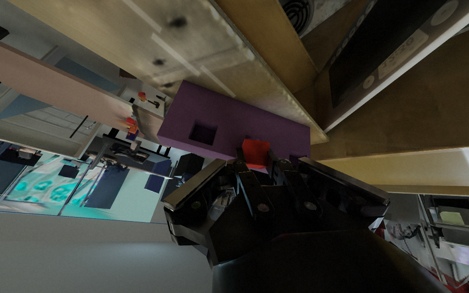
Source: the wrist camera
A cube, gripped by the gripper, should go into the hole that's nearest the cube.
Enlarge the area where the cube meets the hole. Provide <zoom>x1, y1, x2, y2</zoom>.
<zoom>200, 110, 300, 210</zoom>
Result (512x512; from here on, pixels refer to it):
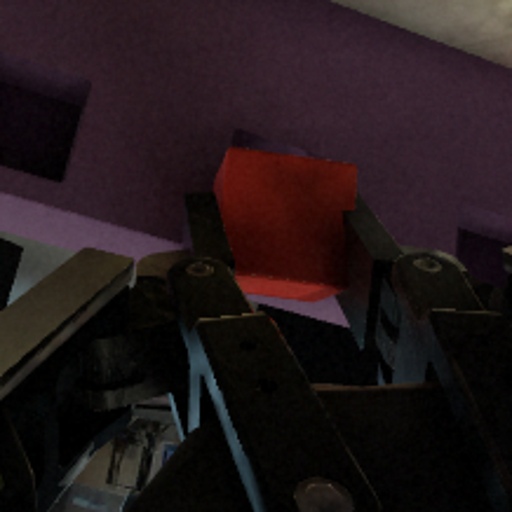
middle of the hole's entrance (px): (278, 193)
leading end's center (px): (264, 240)
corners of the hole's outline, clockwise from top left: (234, 127), (335, 160), (323, 260), (215, 228)
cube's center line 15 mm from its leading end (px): (275, 228)
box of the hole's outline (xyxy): [215, 127, 335, 260]
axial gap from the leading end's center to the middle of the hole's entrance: 6.6 mm
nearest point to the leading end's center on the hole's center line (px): (288, 185)
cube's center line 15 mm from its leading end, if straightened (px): (288, 224)
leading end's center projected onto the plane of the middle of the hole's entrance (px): (254, 246)
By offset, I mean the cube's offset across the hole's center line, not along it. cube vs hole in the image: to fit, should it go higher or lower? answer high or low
high
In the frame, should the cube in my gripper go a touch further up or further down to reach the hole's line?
up
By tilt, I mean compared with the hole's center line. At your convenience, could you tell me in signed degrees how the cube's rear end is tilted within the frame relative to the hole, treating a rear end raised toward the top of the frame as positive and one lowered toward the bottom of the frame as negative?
-5°
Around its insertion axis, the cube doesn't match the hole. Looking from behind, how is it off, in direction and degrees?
Counter-clockwise by 5°
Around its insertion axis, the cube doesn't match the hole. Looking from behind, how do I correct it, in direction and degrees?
Clockwise by 5°
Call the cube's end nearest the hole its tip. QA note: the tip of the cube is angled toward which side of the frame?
Right
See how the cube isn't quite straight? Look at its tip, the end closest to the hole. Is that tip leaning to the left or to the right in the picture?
Right
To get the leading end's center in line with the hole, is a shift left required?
no
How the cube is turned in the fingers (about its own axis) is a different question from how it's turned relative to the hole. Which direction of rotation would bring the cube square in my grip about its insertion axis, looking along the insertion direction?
Counterclockwise
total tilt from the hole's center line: 14°
